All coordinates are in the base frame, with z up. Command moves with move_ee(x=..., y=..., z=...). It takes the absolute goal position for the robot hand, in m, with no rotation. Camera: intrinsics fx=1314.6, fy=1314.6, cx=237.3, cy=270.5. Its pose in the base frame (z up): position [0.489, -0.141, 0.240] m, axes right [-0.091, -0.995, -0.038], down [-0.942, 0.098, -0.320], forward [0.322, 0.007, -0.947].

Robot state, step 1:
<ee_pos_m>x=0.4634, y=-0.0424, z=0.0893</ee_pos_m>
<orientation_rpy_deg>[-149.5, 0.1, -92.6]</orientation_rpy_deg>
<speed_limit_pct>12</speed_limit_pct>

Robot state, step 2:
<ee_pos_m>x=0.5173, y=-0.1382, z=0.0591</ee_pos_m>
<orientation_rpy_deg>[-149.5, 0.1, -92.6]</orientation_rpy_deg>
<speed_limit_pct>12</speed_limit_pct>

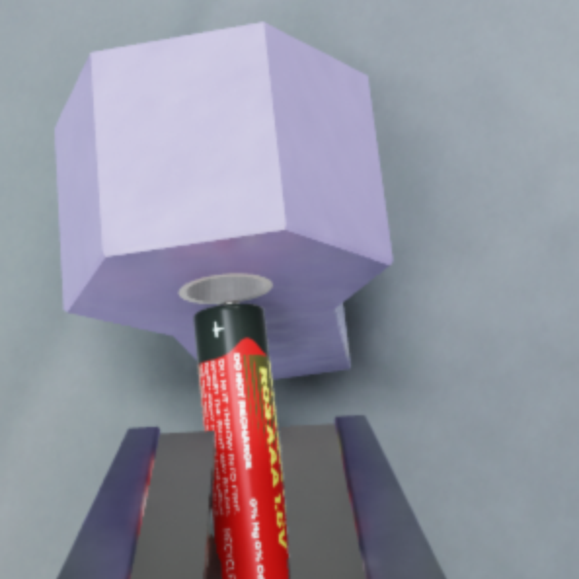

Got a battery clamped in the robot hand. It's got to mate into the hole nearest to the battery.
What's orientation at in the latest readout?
[-149.5, 0.1, -92.6]
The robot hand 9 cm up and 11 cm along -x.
move_ee(x=0.4073, y=-0.1382, z=0.1491)
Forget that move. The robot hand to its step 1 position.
move_ee(x=0.4634, y=-0.0424, z=0.0893)
